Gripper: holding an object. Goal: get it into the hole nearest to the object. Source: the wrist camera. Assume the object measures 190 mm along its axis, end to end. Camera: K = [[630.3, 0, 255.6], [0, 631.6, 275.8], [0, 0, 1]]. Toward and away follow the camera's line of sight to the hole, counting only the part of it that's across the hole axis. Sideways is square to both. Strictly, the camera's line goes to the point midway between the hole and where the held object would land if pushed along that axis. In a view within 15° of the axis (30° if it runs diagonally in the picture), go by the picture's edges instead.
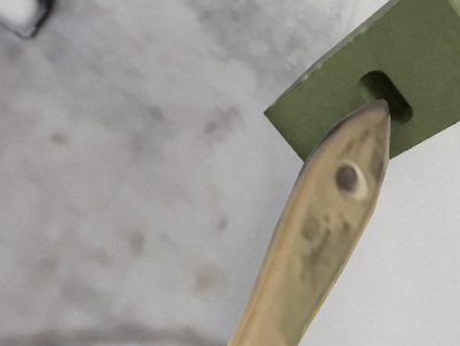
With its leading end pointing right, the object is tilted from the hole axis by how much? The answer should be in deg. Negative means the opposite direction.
-10
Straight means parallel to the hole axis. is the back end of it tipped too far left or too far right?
right
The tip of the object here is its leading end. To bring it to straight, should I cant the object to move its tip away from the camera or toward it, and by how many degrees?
Tip away from the camera, 6°
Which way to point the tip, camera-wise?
Away from the camera.
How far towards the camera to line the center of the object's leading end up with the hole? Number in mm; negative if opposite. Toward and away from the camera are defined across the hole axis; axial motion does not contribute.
-0.5
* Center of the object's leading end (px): [380, 103]
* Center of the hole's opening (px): [384, 99]
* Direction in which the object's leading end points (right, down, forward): [0.40, -0.78, 0.47]
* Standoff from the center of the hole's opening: 3.1 mm
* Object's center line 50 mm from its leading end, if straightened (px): [298, 203]
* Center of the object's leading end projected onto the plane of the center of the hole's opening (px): [385, 98]
